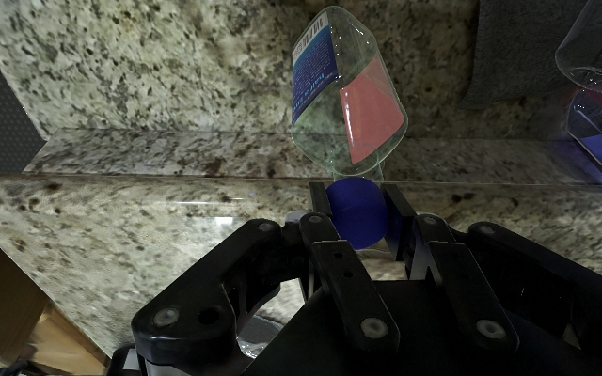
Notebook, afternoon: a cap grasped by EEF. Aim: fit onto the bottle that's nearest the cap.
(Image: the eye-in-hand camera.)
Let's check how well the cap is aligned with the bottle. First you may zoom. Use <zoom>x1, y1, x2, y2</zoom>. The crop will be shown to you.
<zoom>280, 140, 400, 260</zoom>
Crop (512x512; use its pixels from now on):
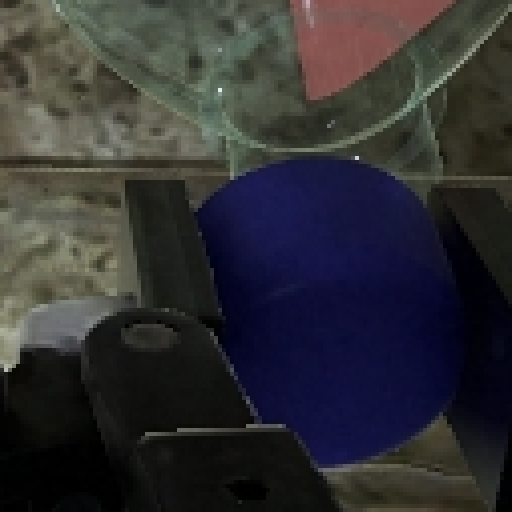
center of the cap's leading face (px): (304, 267)
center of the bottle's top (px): (336, 184)
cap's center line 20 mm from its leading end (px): (331, 382)
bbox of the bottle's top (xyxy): [231, 106, 443, 254]
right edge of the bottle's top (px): (443, 166)
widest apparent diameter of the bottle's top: 213 px
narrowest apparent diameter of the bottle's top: 146 px
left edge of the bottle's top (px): (232, 201)
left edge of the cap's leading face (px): (172, 292)
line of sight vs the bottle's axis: 45°
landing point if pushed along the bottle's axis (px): (291, 189)
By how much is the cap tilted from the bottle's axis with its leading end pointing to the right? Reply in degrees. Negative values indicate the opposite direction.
-3
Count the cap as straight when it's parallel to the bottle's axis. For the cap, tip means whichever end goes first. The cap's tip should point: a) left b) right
b
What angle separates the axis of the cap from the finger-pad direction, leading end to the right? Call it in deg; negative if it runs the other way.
0
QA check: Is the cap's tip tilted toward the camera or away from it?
The tip is tilted 10° away from the camera.
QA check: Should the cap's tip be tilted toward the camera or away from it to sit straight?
The tip should be tilted 10° toward the camera.
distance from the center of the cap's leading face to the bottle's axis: 5.5 mm
